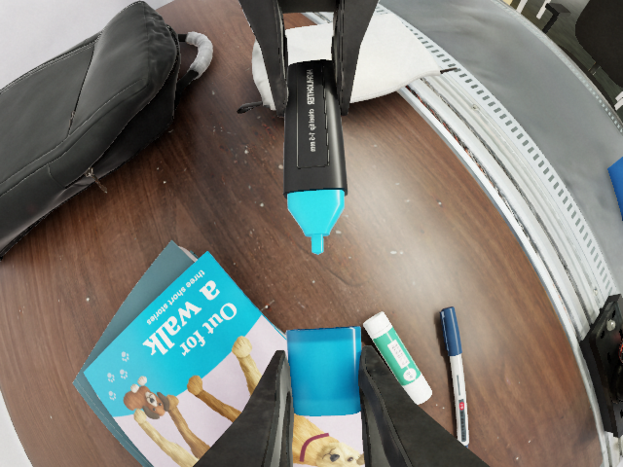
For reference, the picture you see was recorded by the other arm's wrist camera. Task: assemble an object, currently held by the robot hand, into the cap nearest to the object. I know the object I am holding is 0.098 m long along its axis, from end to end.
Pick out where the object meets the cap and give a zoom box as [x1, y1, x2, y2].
[210, 130, 430, 350]
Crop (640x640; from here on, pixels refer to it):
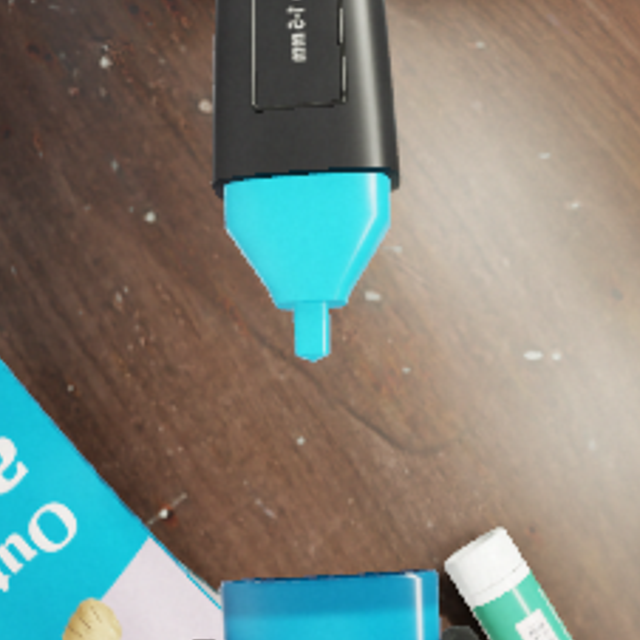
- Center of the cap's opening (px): [329, 577]
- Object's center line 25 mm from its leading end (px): [307, 189]
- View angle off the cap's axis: 88°
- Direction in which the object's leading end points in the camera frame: [0.03, 0.98, -0.19]
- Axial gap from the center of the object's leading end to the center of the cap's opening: 29.4 mm
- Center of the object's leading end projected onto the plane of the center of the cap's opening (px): [324, 576]
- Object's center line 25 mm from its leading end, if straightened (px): [303, 196]
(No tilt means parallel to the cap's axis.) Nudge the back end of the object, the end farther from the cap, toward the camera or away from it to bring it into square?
Away from it
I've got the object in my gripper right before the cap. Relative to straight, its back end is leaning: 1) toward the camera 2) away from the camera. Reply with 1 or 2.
1
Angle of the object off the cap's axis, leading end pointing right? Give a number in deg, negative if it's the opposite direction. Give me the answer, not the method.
-1
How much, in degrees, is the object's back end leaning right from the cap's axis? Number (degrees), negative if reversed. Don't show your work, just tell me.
1
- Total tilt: 7°
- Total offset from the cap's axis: 5.8 mm
